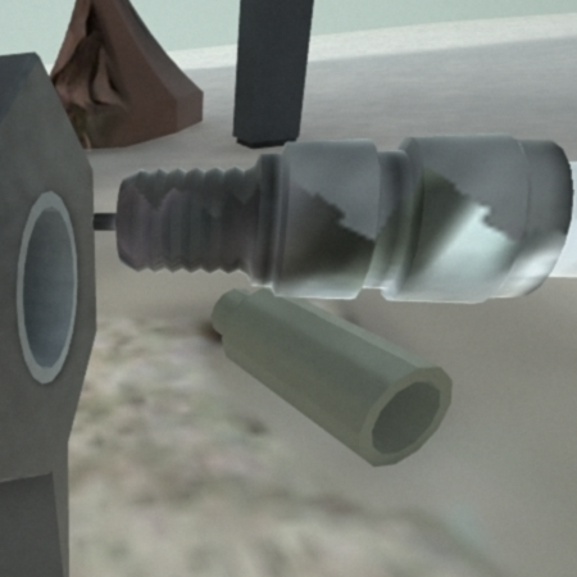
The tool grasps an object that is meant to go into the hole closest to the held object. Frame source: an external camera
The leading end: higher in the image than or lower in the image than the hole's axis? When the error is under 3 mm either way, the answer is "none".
higher
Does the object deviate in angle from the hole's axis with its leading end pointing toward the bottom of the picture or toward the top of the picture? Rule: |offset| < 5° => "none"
none
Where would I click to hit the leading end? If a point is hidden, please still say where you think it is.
(90, 221)
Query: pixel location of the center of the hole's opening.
(51, 289)
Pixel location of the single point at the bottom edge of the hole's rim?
(51, 368)
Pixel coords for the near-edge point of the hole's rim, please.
(22, 294)
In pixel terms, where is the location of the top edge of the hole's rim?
(52, 206)
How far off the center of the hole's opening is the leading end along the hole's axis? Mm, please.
5.1 mm
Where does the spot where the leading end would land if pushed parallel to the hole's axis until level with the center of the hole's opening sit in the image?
(55, 222)
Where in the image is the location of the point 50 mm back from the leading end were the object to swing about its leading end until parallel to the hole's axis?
(543, 218)
